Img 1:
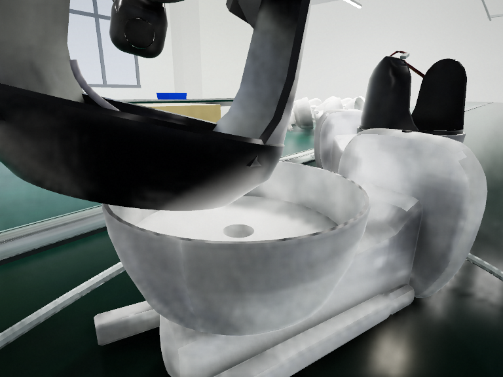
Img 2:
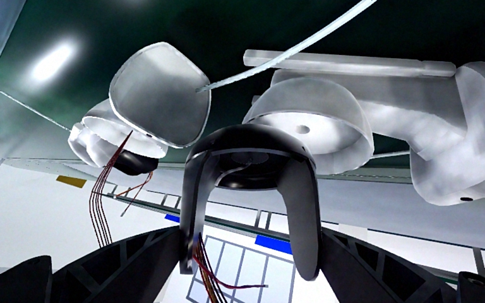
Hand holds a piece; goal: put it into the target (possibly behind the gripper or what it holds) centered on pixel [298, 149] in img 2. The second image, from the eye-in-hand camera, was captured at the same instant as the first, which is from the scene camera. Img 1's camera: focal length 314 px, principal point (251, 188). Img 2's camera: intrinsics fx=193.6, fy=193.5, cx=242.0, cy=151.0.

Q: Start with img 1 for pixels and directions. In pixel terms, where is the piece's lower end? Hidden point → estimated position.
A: (136, 175)

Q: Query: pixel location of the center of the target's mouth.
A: (238, 187)

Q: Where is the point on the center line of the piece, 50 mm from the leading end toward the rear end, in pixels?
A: (163, 6)

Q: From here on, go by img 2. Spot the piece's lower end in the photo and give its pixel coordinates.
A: (249, 148)

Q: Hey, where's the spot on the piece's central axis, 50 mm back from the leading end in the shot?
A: (249, 221)

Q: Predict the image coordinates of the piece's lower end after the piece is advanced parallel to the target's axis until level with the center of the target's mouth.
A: (252, 139)

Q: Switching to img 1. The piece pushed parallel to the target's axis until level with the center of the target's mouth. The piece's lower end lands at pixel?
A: (139, 198)

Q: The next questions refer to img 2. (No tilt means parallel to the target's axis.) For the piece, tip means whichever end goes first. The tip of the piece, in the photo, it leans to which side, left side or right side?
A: left
